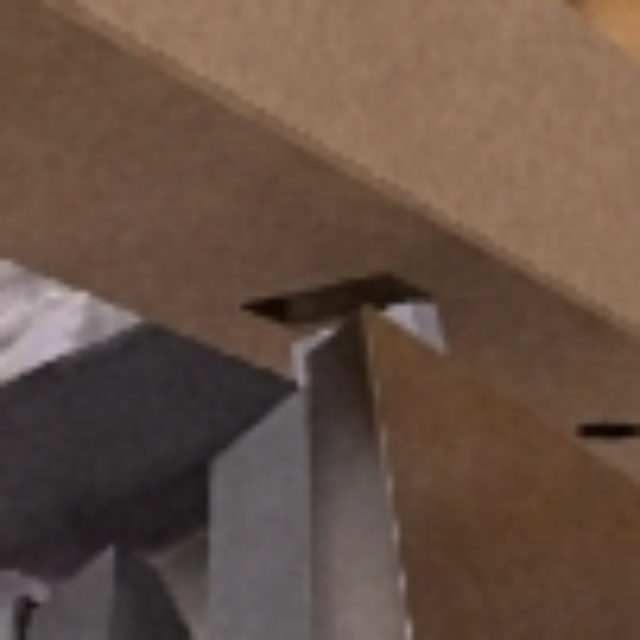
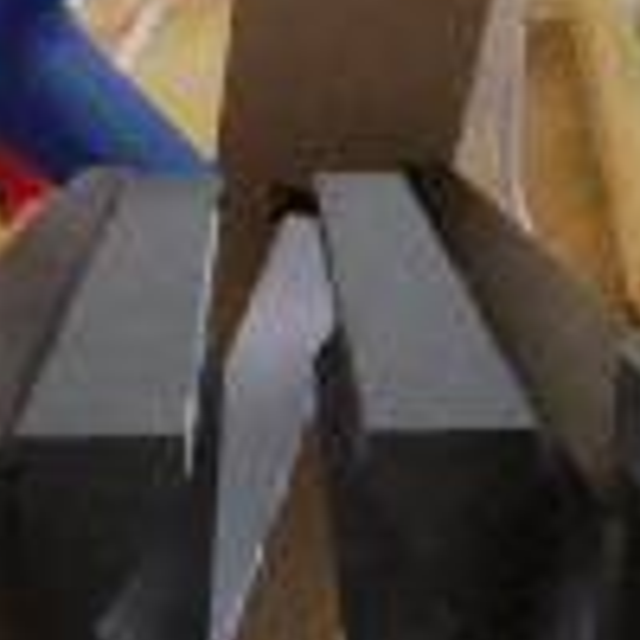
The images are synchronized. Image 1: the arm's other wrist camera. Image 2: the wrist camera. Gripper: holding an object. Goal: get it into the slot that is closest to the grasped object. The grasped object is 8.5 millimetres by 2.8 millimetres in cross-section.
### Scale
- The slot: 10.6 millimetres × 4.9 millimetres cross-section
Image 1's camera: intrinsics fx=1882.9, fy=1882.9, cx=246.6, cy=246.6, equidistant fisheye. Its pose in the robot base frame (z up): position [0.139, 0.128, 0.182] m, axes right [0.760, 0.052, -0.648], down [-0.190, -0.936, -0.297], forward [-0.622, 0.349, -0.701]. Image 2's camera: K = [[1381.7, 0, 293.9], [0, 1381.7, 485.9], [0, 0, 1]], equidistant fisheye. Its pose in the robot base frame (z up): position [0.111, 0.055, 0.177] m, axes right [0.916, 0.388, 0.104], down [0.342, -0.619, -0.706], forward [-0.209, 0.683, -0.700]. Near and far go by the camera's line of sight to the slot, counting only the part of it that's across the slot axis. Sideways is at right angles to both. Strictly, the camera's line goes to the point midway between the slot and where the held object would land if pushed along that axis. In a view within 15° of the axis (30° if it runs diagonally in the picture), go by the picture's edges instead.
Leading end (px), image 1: (361, 323)
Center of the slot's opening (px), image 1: (335, 301)
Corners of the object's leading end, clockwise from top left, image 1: (287, 343), (408, 299), (436, 302), (317, 345)
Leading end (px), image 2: (329, 231)
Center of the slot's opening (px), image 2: (318, 217)
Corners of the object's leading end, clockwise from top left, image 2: (287, 211), (372, 232), (370, 251), (286, 231)
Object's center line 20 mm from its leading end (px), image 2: (268, 389)
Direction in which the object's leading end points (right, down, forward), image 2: [0.29, -0.80, 0.52]
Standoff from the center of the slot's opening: 2 mm
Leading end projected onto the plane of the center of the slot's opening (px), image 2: (335, 224)
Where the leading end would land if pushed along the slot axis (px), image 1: (362, 297)
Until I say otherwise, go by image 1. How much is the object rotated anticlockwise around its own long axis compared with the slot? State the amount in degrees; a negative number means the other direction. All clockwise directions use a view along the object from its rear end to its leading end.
1
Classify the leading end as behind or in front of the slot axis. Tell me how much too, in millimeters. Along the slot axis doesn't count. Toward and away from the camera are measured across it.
1 mm in front
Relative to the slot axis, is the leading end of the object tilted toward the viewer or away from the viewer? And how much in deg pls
6° toward
